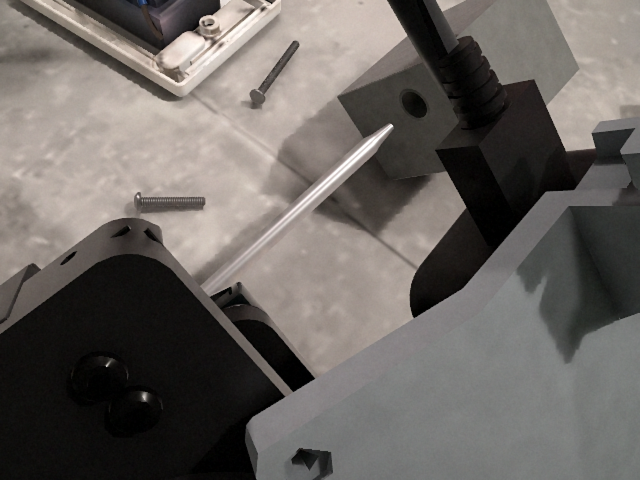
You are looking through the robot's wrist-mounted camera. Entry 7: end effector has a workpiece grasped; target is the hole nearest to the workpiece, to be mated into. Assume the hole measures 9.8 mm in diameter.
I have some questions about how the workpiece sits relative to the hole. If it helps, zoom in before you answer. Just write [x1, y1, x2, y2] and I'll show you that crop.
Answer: [300, 60, 430, 190]
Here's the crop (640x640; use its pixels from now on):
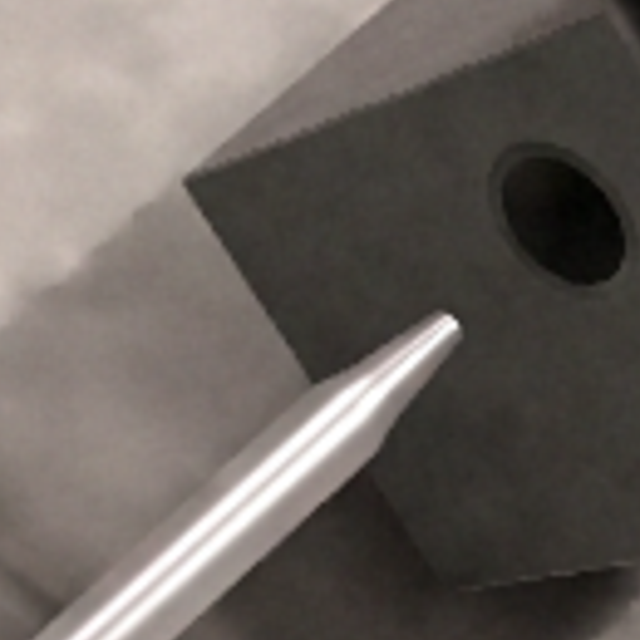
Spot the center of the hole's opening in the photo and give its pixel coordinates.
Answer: (562, 221)
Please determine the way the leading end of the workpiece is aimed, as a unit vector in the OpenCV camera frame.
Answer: [0.70, -0.66, 0.27]
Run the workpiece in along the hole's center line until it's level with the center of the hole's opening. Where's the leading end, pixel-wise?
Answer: (561, 218)
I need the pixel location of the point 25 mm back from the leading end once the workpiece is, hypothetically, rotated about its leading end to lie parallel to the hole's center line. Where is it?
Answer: (199, 560)
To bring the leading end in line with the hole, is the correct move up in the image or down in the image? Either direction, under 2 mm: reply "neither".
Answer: neither
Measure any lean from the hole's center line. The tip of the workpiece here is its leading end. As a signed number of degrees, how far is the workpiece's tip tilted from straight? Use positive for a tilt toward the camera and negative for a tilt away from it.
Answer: +8°
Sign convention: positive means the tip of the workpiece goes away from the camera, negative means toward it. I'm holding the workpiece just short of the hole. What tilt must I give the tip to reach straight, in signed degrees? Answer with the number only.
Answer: 8
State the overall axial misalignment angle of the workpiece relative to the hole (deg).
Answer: 8°
